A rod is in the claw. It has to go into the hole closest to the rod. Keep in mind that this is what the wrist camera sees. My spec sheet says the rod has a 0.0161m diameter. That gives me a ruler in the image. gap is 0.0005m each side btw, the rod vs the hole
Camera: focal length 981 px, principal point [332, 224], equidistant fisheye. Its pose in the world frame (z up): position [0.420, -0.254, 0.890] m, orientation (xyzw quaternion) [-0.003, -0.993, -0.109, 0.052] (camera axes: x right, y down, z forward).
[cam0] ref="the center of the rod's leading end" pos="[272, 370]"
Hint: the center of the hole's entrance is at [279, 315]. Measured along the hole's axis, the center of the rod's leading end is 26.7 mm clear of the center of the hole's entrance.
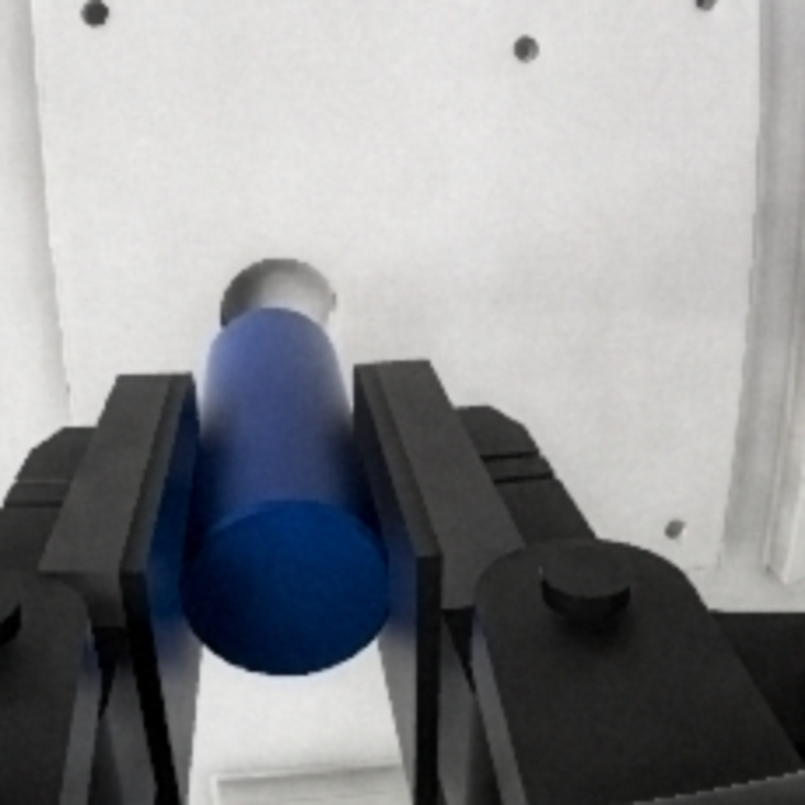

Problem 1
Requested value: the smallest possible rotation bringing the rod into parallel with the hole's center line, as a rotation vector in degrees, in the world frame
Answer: [-1, -1, 0]

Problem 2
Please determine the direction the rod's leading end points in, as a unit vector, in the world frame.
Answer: [-0.02, 0.02, -1.00]

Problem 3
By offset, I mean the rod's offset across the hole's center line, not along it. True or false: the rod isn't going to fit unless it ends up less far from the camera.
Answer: False

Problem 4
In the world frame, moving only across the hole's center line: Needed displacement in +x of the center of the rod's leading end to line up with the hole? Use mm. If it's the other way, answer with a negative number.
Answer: -2

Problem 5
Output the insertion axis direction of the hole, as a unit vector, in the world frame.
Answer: [0.00, 0.00, -1.00]

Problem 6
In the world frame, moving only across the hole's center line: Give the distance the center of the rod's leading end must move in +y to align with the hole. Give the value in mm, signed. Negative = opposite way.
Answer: 2

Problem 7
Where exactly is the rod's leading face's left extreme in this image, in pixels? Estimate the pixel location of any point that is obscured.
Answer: [206, 379]

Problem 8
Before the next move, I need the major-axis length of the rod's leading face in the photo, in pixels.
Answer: 134 px

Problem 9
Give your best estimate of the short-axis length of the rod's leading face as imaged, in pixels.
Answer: 124 px

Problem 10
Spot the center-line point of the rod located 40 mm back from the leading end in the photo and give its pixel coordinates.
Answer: [283, 536]

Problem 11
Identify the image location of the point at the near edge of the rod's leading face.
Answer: [262, 307]

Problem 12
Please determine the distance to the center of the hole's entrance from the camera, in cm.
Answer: 14.4 cm

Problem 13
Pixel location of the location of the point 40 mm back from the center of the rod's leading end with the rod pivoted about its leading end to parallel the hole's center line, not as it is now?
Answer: [294, 542]
